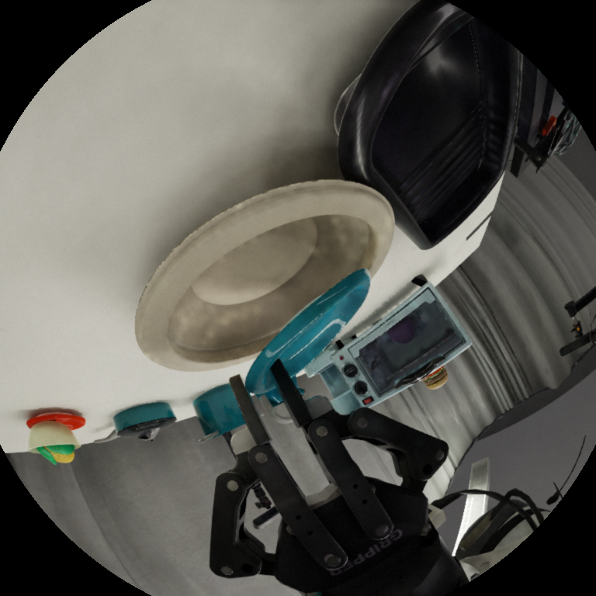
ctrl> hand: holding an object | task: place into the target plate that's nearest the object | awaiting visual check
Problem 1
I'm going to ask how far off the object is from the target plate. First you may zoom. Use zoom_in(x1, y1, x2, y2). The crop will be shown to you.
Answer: zoom_in(150, 100, 500, 450)
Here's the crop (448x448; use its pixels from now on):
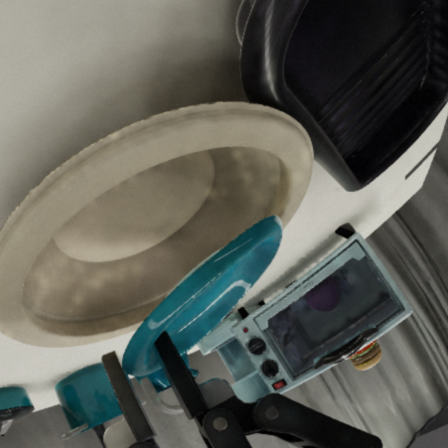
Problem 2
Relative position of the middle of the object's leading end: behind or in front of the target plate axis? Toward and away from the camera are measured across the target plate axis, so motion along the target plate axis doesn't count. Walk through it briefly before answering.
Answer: Leading end at (197, 290), target plate at (175, 266)
Gap along the axis ≈ 11.5 mm
Pushed straight in, it lands at (185, 271)
Its miss has a component of 9.3 px away from the viewer
Scale that way ≈ 0.75 px/mm
Offset = 9.3 / 0.75 = 12.4 mm
=> behind
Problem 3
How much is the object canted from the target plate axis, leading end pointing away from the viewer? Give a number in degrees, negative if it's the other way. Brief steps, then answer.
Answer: If it were straight, the object would be seen about 75° from end-on
It's seen about 74° from end-on
Its rear end leans 75 - 74 = 1° toward the viewer, so its leading end points away from the viewer
=> 1
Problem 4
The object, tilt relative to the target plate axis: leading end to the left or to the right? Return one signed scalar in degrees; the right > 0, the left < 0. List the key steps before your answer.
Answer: Leading end at (197, 290)
10 mm back along its center line: (212, 305)
If it were straight, that would be at (208, 308)
The difference has a component of 5.0 px to the right
At about 2.16 px/mm, that's 5.0 / 2.16 = 2.3 mm
Its rear end leans asin(2.3 / 10) = 13° that way, so its leading end points to the left
=> -13
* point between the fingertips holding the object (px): (135, 349)
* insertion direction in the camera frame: [-0.49, -0.79, 0.37]
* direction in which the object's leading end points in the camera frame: [-0.67, -0.64, 0.37]
